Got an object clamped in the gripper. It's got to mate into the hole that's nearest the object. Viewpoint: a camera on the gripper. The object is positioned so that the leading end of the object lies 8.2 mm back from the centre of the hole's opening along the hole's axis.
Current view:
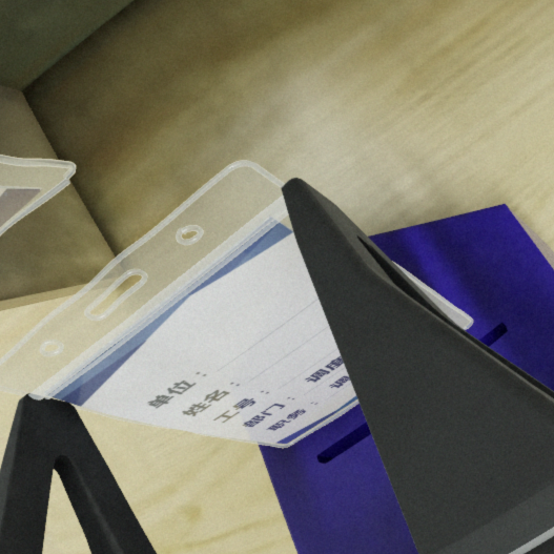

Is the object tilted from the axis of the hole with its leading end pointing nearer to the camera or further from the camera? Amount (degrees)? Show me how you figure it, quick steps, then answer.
If it were straight, the object would be seen about 34° from end-on
It's seen about 26° from end-on
Its back end leans 34 - 26 = 8° nearer to the camera, so its leading end points further from the camera
Final answer: further, 8°

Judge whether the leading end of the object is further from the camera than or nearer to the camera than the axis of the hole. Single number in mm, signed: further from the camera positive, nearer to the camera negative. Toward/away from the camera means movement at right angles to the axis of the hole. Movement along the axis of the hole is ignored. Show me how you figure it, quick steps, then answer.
Leading end at x=377, y=390, hole at x=408, y=400
Gap along the axis ≈ 8.2 mm
Pushed straight in, it lands at x=390, y=394
Its miss has a component of 18.5 px further from the camera
Scale that way ≈ 2.62 px/mm
Offset = 18.5 / 2.62 = 7.1 mm
Final answer: 7.1
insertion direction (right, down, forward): [0.64, 0.41, 0.65]
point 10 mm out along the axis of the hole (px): x=392, y=395
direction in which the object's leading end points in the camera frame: [0.54, 0.42, 0.73]
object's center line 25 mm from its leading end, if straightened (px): x=331, y=376
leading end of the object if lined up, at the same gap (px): x=395, y=396
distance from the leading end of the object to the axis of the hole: 7.1 mm
